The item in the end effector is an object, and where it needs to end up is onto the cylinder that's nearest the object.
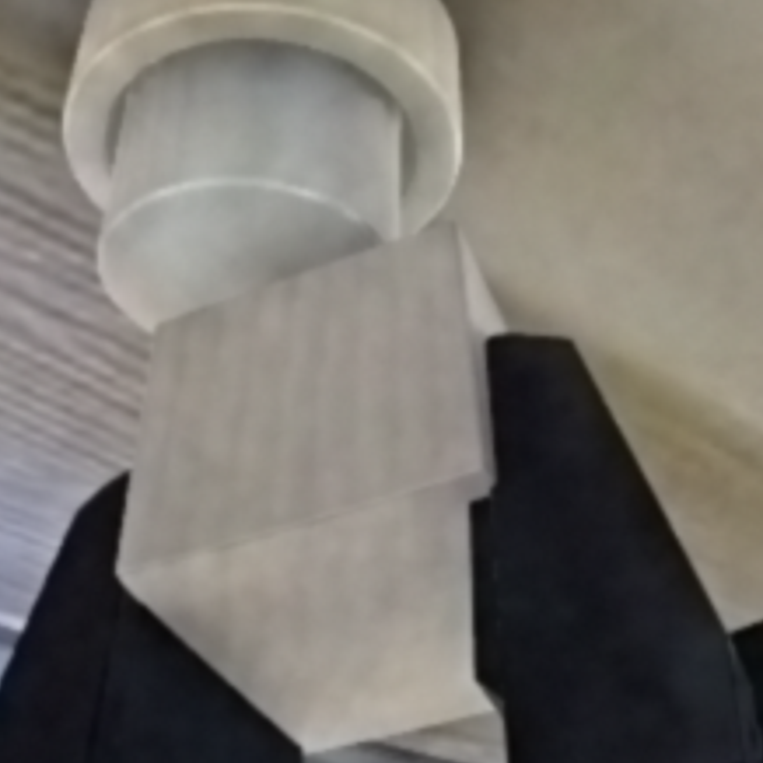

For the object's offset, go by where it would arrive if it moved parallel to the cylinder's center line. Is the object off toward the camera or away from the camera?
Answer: away from the camera
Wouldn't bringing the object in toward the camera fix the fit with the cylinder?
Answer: Yes
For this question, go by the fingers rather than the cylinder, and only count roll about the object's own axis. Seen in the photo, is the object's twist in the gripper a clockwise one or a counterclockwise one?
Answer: It's a clockwise twist.
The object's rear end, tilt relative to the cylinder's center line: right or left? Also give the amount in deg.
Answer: Right, 1 deg
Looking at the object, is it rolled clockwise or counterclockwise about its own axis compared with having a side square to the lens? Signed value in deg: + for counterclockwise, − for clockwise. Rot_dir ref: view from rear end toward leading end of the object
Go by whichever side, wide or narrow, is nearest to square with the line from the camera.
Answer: 22
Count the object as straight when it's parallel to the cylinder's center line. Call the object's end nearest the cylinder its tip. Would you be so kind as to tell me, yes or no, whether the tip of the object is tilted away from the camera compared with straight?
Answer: Yes
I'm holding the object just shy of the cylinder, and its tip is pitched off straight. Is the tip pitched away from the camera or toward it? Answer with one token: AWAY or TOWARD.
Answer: AWAY
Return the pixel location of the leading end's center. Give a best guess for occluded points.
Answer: (364, 384)
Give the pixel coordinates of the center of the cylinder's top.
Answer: (246, 282)
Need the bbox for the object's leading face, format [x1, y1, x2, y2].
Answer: [153, 216, 558, 519]
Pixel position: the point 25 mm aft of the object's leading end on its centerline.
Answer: (369, 594)
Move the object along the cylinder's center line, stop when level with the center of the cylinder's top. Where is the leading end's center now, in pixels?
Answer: (366, 311)
